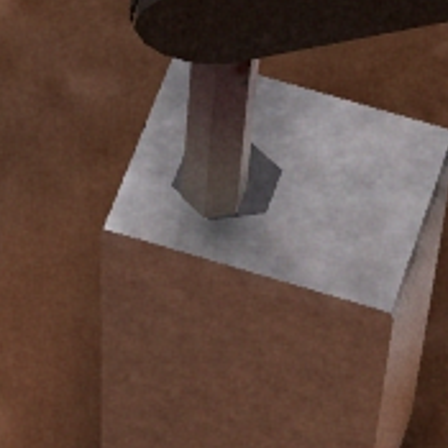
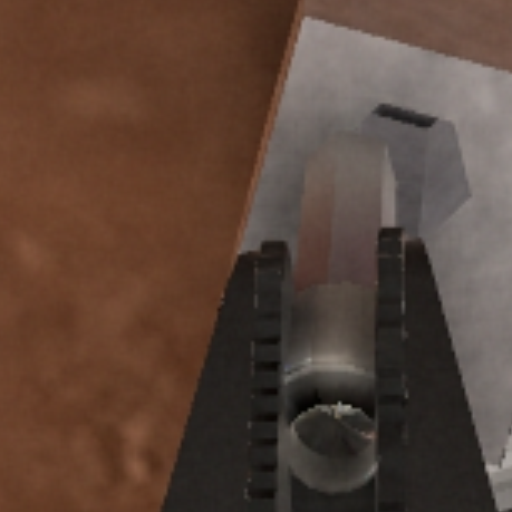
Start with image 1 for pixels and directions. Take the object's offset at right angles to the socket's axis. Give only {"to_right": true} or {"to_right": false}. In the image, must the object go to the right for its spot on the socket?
{"to_right": true}

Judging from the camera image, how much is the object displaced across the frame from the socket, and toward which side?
0.9 mm toward the left

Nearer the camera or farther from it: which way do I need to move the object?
Farther from it.

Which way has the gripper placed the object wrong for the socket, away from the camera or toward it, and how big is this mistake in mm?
Toward the camera, 2.3 mm.

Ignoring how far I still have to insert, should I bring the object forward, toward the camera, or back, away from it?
I should bring it back.

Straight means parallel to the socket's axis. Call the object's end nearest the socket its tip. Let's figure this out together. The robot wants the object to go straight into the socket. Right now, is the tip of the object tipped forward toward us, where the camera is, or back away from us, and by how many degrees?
Forward toward us, 2 degrees.
